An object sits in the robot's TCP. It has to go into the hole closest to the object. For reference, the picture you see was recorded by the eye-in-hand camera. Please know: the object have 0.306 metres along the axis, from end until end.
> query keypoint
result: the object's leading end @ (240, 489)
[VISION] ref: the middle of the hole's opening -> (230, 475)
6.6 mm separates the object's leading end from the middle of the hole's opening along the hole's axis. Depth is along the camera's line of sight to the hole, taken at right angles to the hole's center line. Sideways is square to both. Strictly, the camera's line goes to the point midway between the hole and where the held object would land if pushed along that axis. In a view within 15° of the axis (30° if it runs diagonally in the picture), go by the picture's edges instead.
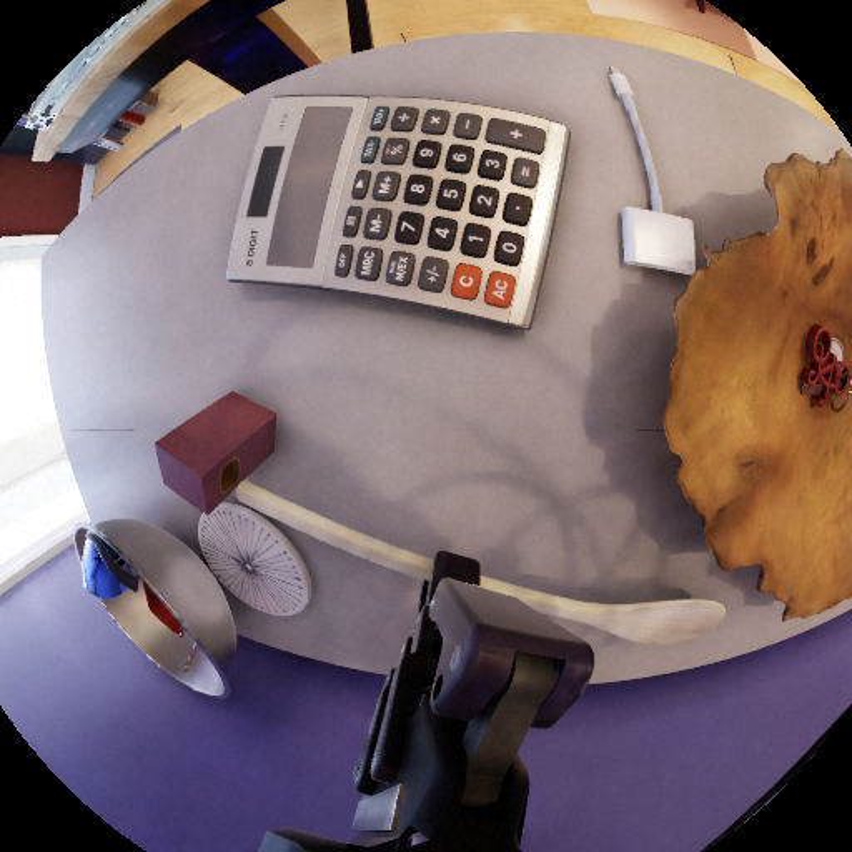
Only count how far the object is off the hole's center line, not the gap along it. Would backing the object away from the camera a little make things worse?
Yes

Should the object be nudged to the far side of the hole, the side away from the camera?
No

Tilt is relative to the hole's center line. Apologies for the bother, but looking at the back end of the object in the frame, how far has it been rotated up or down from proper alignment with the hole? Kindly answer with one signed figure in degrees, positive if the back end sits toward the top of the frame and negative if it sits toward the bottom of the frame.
+5.0°

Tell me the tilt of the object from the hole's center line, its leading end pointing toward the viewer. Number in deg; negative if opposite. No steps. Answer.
1.0

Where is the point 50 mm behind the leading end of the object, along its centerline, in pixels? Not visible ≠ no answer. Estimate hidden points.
(329, 528)

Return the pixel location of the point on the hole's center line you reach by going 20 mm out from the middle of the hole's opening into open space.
(261, 494)

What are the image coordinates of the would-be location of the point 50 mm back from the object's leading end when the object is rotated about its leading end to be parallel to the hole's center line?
(325, 537)

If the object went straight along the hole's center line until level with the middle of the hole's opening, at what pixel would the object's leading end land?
(230, 483)

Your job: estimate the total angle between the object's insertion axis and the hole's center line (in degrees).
5.1°
